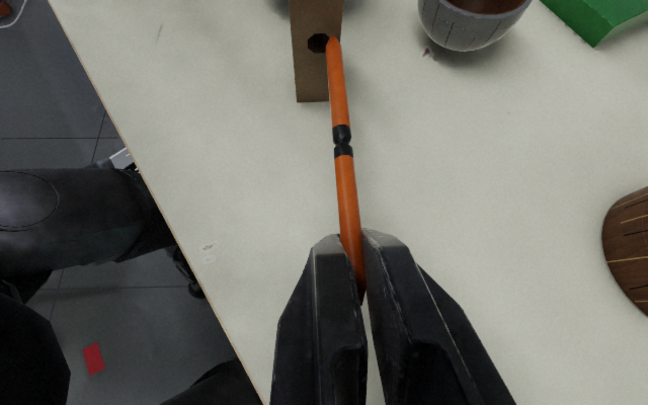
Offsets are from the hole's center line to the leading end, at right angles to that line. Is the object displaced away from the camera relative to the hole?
No
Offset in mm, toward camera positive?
4 mm
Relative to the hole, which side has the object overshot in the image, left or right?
Right
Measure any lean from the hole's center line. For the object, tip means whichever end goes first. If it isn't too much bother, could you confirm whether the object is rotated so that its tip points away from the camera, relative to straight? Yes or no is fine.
Yes
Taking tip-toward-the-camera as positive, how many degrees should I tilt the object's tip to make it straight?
4.0 degrees
